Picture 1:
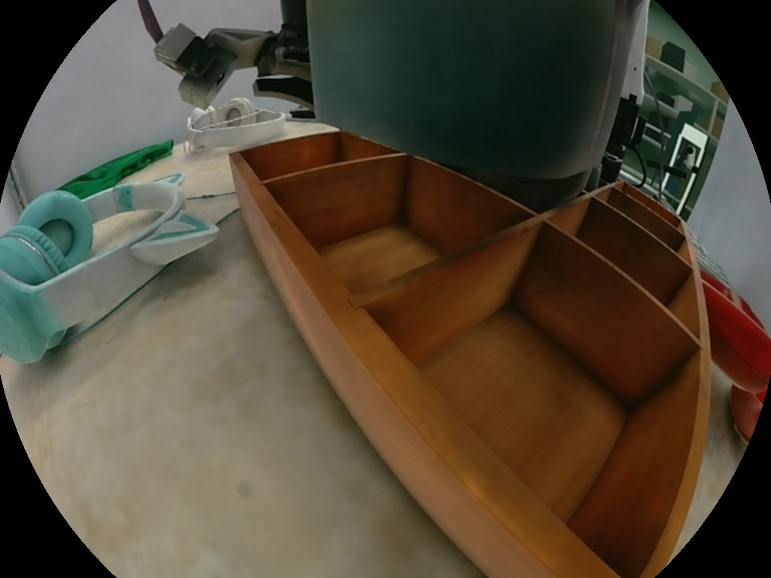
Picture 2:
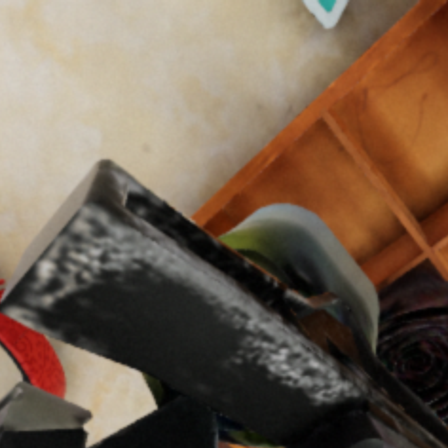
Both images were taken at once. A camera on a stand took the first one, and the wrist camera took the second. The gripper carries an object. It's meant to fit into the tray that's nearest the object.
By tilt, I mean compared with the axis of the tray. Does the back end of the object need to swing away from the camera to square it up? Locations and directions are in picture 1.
Yes
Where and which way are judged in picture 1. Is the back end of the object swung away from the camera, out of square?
No
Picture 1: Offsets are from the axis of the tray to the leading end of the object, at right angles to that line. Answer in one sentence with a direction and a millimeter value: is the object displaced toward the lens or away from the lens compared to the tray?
It is displaced 9 mm toward the lens.
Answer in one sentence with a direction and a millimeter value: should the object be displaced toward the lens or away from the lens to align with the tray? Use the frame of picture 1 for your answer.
It should be displaced 9 mm away from the lens.
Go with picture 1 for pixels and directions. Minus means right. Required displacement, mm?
21 mm
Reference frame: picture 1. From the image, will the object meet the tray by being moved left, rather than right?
Yes
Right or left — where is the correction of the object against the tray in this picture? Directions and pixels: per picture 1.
Left
